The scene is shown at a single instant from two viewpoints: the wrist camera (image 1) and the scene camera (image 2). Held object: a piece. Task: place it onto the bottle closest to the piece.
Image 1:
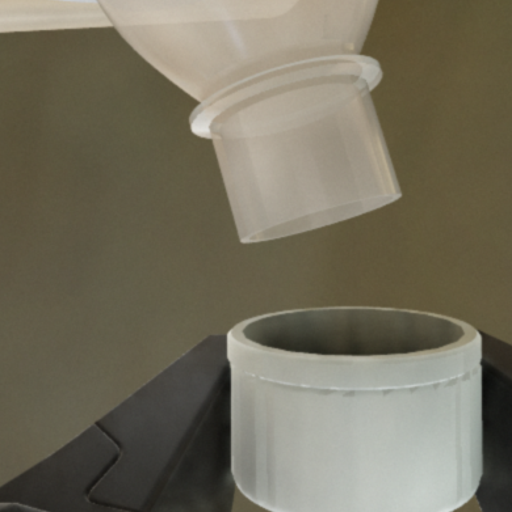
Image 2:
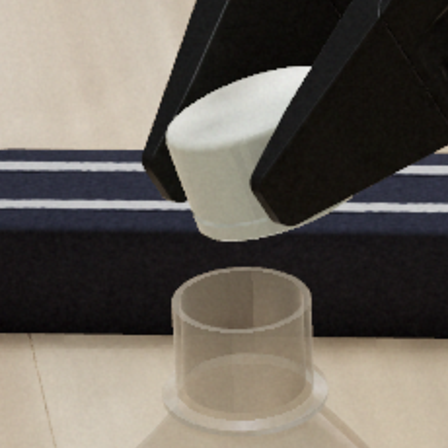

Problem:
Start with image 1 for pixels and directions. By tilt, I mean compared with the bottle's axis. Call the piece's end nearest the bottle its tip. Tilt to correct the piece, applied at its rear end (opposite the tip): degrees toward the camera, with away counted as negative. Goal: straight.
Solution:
10°

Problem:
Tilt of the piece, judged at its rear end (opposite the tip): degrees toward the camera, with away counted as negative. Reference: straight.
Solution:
-10°

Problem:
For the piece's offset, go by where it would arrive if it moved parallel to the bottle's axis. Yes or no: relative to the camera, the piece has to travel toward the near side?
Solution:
No

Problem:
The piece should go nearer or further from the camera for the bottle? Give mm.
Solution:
Further, 11.1 mm.

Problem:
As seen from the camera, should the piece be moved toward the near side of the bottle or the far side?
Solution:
far

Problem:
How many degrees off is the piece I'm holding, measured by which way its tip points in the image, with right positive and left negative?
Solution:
15°

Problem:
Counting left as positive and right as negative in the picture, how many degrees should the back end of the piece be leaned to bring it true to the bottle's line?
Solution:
-15°
